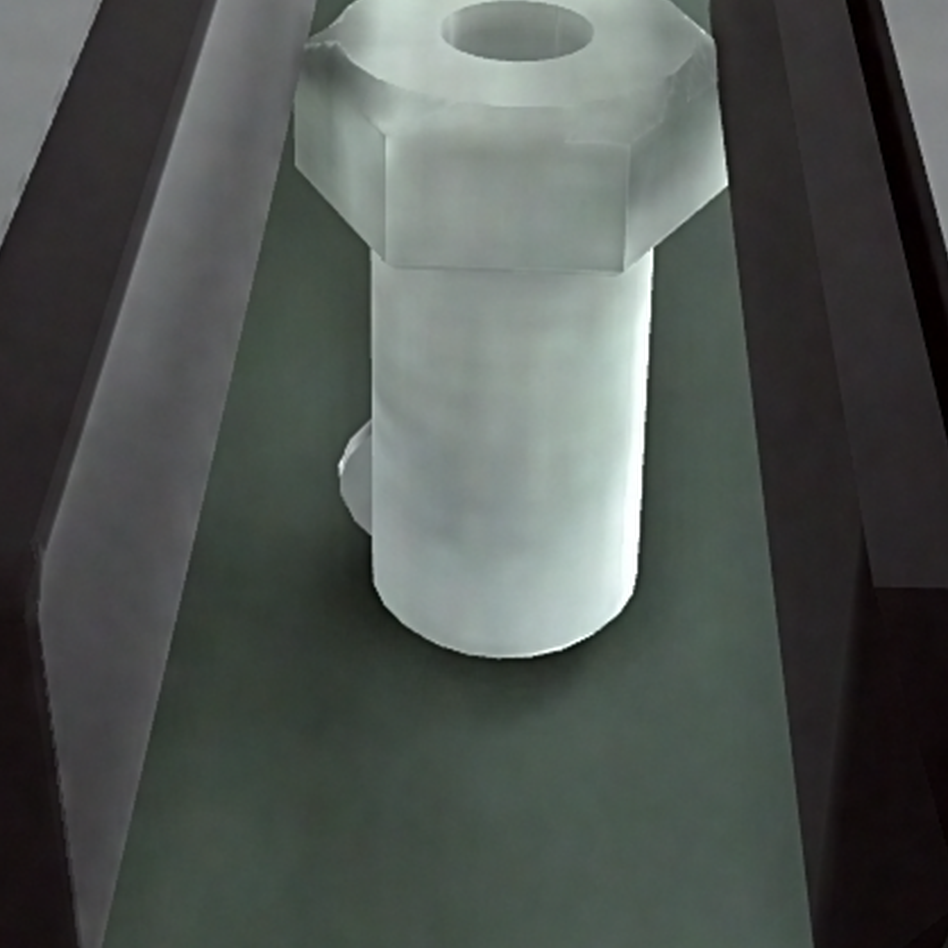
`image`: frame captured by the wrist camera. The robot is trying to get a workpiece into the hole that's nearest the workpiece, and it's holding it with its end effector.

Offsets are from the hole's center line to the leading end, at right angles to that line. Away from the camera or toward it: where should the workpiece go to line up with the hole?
Away from it
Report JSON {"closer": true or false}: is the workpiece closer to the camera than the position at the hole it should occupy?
{"closer": true}
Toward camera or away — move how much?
7.8 mm away from the camera.
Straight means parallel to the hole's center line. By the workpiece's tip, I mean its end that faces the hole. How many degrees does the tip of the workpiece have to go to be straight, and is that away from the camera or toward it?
7°, away from the camera
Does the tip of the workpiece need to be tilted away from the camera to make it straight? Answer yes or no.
yes
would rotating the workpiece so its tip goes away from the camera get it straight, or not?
yes
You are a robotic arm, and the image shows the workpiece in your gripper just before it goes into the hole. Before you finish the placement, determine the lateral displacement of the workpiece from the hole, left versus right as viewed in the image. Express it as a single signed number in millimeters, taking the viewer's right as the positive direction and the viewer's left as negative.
+2.3 mm
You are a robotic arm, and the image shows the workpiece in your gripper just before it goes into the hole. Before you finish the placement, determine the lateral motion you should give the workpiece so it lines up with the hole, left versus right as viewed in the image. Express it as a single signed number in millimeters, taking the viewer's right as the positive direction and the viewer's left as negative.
-2.3 mm
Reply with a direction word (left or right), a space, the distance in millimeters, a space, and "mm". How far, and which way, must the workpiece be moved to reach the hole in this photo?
left 2.3 mm
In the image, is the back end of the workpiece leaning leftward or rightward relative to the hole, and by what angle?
Leftward, 5°
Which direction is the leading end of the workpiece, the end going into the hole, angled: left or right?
right
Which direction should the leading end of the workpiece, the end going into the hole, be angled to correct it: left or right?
left
